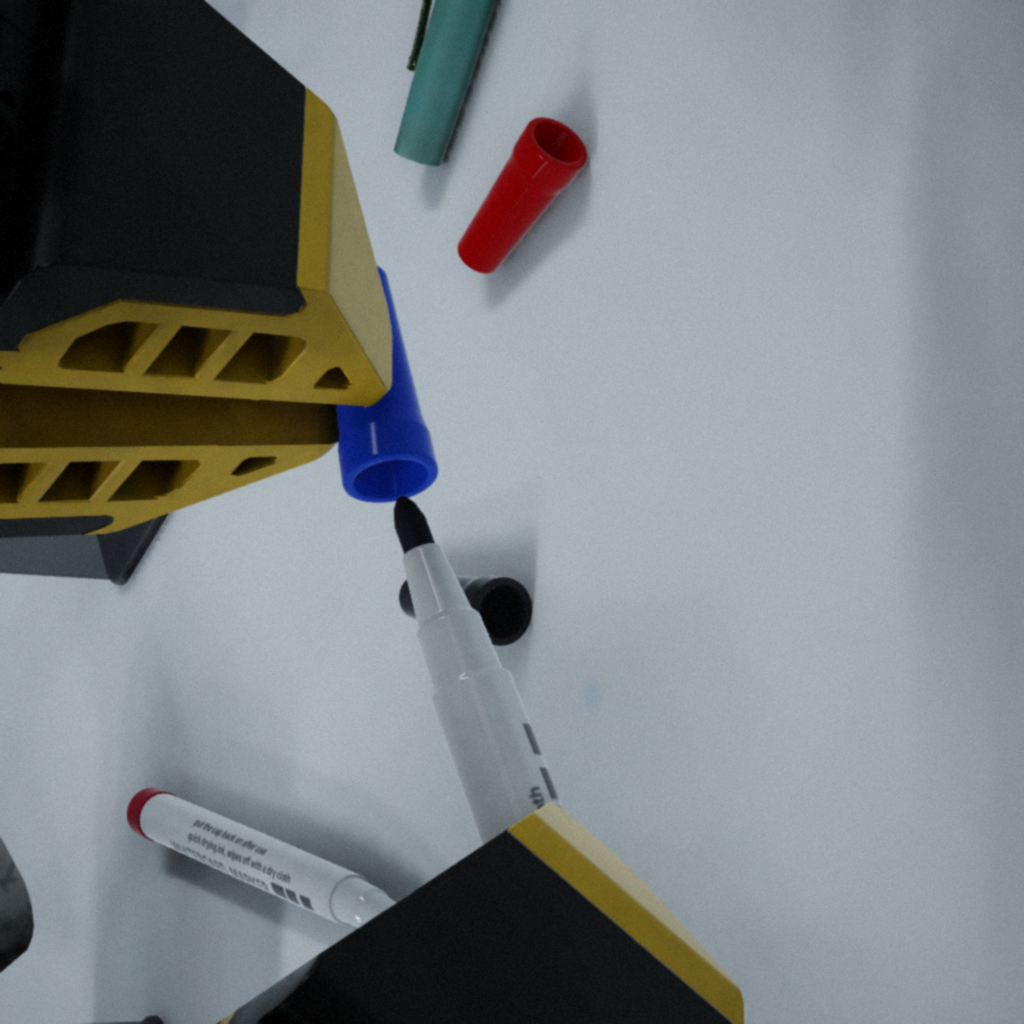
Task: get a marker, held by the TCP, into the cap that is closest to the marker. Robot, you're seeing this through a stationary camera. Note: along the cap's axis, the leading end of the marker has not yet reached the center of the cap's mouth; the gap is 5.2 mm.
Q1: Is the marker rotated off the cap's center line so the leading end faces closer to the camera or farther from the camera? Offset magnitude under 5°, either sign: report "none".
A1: closer
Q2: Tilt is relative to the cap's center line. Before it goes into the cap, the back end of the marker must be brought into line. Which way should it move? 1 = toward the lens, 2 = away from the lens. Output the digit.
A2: 1
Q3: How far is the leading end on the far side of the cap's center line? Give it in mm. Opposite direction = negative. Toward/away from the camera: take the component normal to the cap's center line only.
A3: -3.8
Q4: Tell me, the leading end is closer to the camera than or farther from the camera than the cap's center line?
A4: closer
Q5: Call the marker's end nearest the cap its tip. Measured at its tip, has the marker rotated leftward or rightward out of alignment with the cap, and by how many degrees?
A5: Leftward, 9°
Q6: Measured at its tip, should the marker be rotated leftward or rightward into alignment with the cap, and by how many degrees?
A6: Rightward, 9°
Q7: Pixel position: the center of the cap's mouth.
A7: [391, 479]
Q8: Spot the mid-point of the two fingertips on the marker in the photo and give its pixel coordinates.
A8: [558, 856]
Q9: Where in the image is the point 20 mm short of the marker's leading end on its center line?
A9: [448, 625]
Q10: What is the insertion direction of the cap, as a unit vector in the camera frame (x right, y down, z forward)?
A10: [-0.18, -0.87, 0.46]
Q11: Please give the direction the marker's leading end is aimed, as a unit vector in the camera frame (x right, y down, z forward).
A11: [-0.34, -0.88, 0.34]
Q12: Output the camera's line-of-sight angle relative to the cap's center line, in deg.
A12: 61
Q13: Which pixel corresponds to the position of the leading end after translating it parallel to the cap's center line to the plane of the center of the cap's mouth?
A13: [395, 465]
